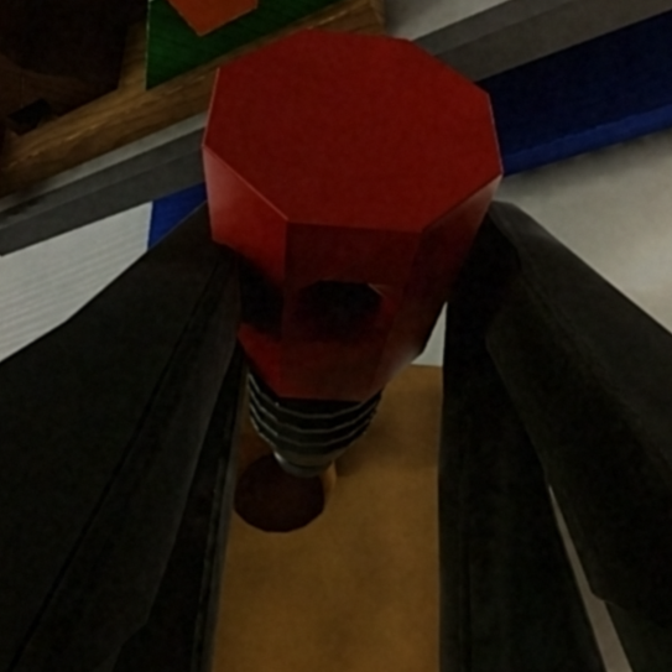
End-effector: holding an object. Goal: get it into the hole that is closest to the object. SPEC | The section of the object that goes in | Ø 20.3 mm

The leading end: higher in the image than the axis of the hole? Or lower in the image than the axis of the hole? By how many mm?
4.5 mm higher

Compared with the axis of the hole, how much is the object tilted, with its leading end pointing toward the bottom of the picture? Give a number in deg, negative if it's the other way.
8

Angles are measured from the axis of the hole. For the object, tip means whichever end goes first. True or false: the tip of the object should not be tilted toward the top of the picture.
False

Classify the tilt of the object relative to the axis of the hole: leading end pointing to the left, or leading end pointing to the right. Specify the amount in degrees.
1° left

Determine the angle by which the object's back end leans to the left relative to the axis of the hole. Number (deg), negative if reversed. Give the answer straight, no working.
-1
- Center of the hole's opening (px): x=279, y=473
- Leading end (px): x=304, y=447
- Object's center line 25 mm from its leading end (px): x=313, y=389
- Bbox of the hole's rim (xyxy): [223, 418, 335, 532]
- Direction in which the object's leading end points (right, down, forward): [-0.10, 0.54, 0.83]
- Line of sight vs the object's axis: 21°
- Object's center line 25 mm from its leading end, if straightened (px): x=311, y=412
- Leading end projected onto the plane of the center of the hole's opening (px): x=304, y=449
